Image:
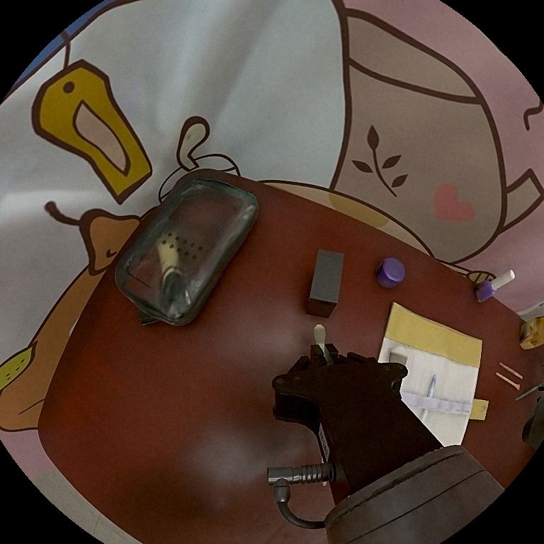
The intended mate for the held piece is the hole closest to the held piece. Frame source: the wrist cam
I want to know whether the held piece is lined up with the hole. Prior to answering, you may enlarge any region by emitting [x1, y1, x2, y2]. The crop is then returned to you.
[270, 280, 370, 380]
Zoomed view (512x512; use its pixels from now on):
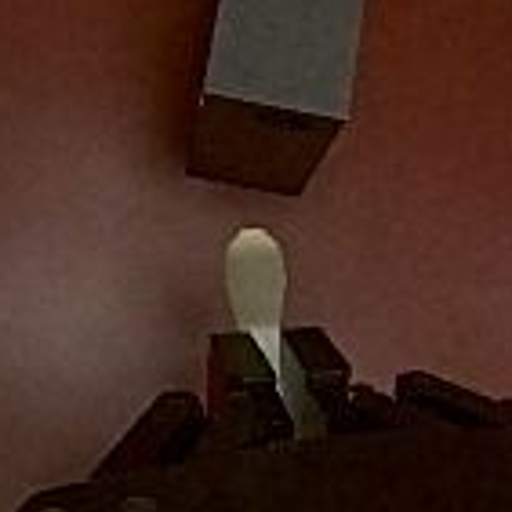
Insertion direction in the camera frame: [0.25, -0.88, 0.40]
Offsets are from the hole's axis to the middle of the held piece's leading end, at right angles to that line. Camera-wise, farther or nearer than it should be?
Farther
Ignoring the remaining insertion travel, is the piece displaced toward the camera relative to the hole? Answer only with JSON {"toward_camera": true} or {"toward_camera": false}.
{"toward_camera": false}
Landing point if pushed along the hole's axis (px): (271, 125)
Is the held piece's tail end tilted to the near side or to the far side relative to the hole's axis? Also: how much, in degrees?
4 degrees to the far side
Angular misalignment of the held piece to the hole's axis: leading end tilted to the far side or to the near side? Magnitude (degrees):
4 degrees to the near side
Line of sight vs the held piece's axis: 81 degrees
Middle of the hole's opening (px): (281, 120)
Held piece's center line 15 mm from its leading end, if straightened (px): (234, 311)
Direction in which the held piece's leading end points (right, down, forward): [-0.03, -0.92, 0.39]
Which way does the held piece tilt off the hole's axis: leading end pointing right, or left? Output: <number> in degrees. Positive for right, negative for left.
-16
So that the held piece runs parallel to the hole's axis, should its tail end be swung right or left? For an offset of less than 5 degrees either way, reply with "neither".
Left
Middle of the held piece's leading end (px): (251, 230)
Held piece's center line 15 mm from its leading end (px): (257, 313)
